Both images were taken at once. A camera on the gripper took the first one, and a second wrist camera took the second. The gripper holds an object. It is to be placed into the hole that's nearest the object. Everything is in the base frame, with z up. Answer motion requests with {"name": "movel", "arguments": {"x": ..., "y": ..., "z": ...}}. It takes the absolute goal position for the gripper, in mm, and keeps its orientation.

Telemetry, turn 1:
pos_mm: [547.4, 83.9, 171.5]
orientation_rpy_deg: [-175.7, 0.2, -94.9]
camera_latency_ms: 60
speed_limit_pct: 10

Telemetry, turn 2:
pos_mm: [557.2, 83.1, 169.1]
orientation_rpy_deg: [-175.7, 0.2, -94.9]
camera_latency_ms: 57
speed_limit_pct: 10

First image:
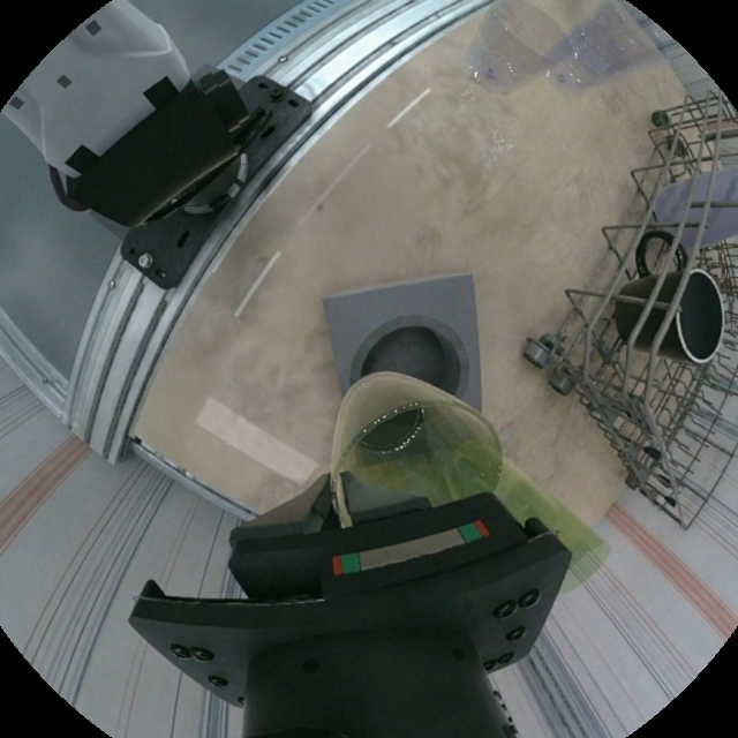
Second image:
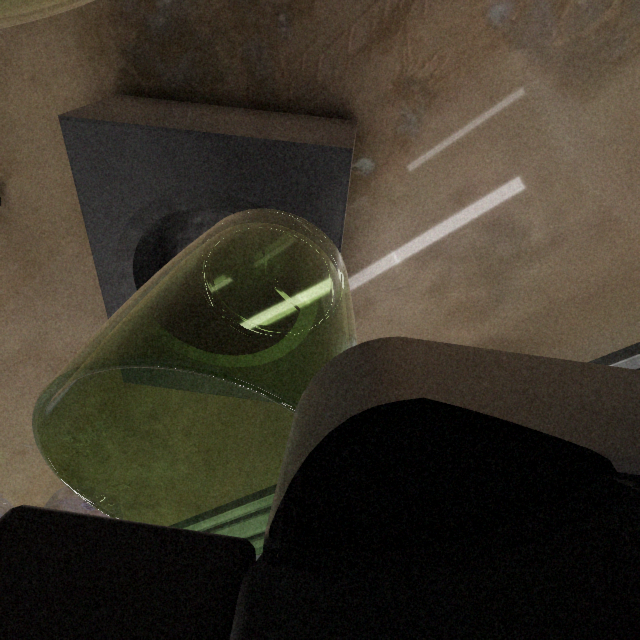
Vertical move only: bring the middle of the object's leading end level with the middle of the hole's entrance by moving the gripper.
{"name": "movel", "arguments": {"x": 557.2, "y": 83.1, "z": 157.4}}
